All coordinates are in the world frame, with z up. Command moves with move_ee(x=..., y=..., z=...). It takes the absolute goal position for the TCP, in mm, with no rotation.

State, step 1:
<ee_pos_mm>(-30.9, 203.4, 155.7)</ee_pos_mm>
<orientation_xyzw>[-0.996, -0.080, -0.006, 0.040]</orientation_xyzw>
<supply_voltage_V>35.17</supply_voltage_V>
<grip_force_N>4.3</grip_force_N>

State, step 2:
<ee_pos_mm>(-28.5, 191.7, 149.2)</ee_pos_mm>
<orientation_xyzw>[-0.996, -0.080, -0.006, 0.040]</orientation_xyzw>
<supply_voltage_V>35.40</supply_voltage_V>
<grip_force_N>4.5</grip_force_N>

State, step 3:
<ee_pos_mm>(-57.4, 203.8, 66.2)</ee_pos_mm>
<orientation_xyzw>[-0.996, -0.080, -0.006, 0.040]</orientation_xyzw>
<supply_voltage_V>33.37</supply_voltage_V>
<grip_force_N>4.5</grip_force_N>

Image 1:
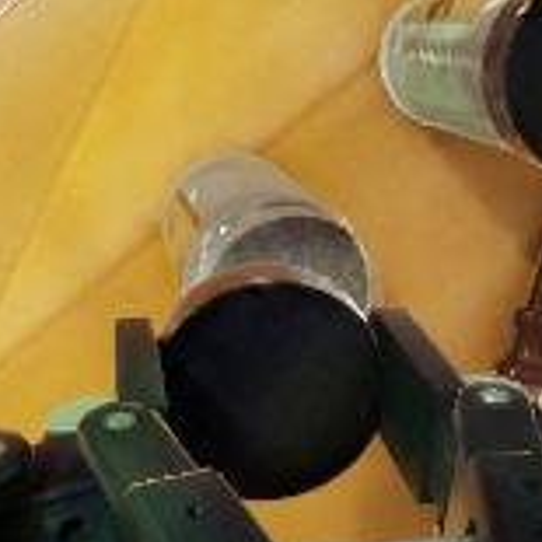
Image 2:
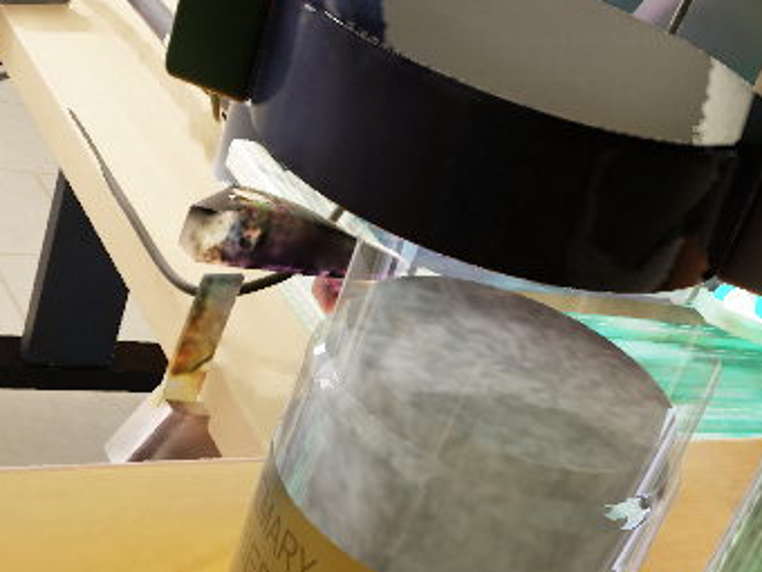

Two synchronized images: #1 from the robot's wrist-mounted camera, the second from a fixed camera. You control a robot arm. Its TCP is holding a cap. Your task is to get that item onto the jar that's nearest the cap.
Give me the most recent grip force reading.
4.5 N

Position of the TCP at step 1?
(-30.9, 203.4, 155.7)

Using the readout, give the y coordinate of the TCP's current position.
203.8 mm
